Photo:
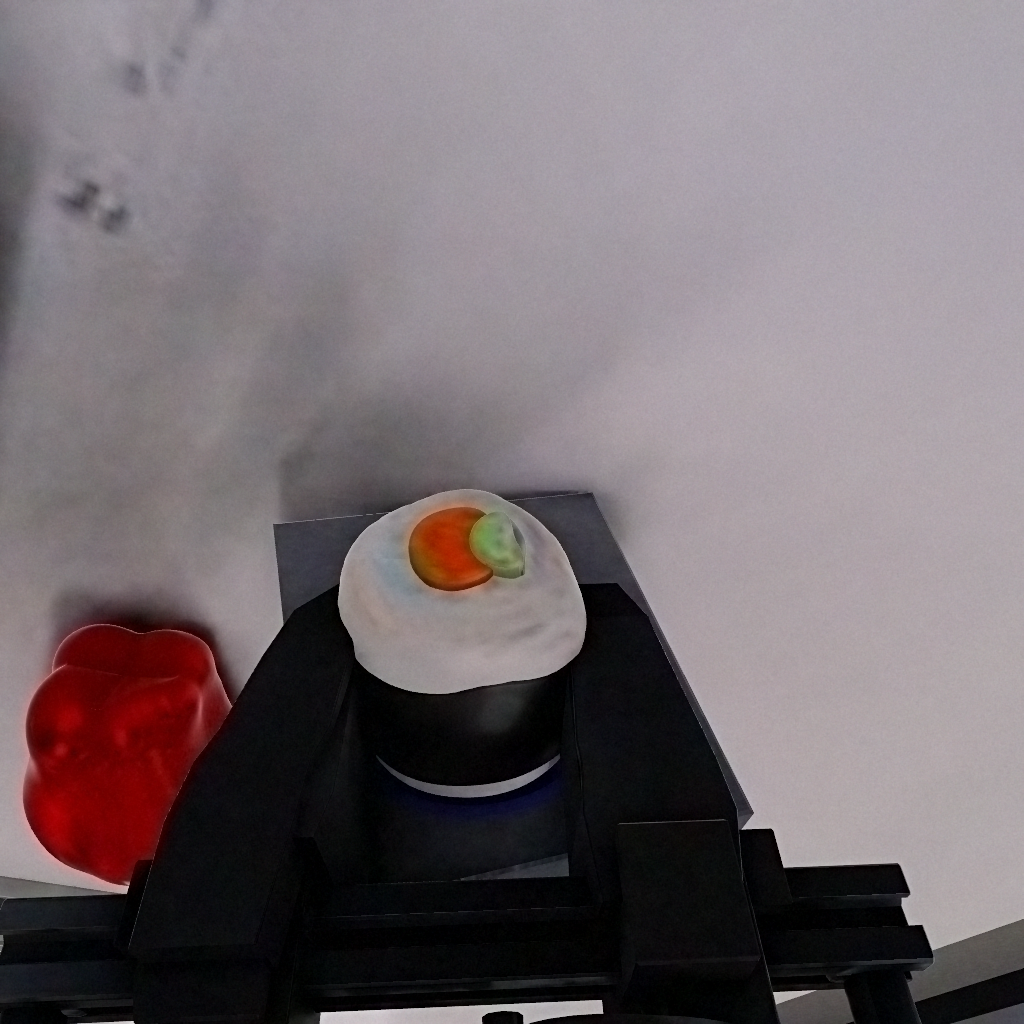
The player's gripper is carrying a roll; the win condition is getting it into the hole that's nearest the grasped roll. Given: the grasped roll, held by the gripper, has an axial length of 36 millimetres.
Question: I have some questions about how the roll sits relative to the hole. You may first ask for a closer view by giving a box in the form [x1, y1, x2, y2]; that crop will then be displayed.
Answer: [240, 530, 660, 950]
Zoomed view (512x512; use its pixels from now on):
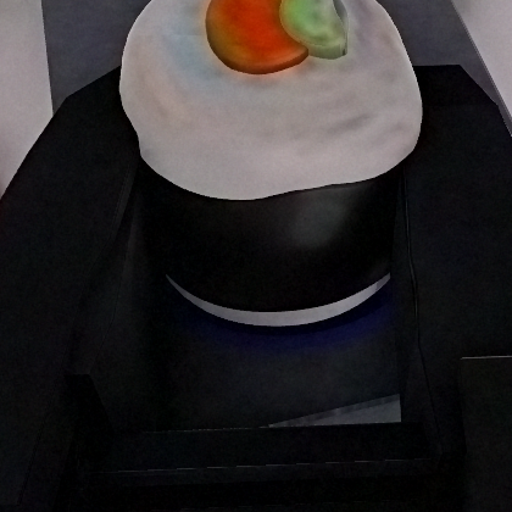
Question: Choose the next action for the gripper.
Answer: Swing the roll's back end 8 degrees right, pivoting on its leading end. Move the roll 0.20 cm farther from the camera. Then guide it straight in.
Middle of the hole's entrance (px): [279, 214]
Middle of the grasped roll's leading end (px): [281, 217]
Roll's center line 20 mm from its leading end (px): [276, 121]
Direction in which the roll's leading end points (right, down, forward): [-0.01, 0.74, 0.67]
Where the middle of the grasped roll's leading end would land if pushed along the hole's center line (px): [279, 227]
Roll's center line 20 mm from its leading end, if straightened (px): [297, 126]
